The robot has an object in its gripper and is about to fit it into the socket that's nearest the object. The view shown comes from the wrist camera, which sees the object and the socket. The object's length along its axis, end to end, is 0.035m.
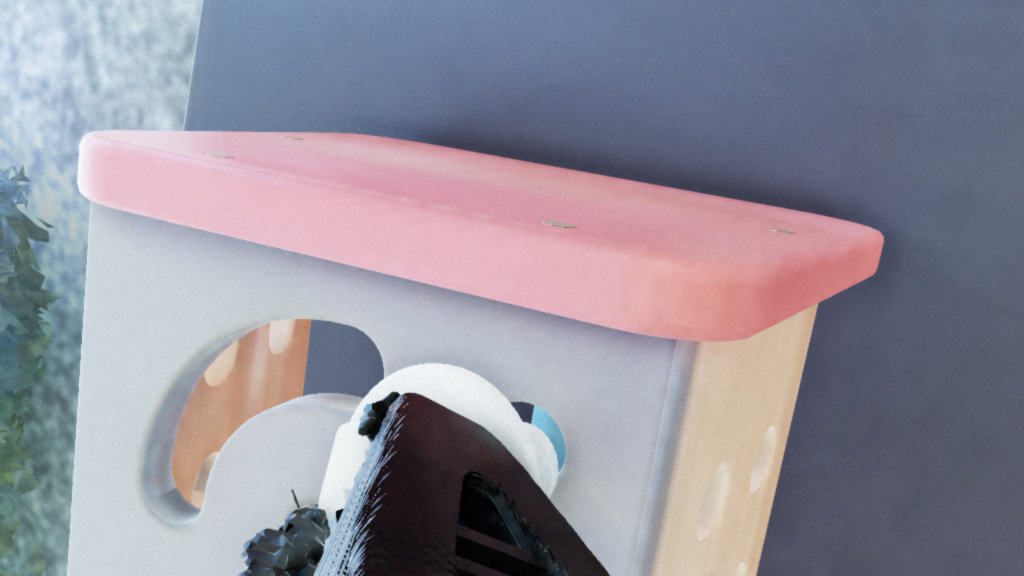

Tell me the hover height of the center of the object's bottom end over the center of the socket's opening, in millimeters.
6 mm

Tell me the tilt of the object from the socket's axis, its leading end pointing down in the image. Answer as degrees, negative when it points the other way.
10

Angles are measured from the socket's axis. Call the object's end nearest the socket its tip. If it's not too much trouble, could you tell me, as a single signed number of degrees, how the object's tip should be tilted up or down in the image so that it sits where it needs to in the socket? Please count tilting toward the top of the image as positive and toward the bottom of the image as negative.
+10°

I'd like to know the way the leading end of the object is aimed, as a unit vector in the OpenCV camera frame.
[0.54, 0.06, 0.84]

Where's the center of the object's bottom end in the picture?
(525, 465)

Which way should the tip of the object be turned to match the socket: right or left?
Left

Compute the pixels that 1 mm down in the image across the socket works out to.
5.8

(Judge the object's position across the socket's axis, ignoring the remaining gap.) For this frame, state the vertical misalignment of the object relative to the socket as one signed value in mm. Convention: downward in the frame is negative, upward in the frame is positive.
-1 mm

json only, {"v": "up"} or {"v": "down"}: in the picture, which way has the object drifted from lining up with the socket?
{"v": "down"}

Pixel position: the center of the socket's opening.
(520, 447)

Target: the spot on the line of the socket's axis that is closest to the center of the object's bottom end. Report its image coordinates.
(507, 457)

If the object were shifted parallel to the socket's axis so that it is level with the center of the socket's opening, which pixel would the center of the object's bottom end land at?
(538, 454)
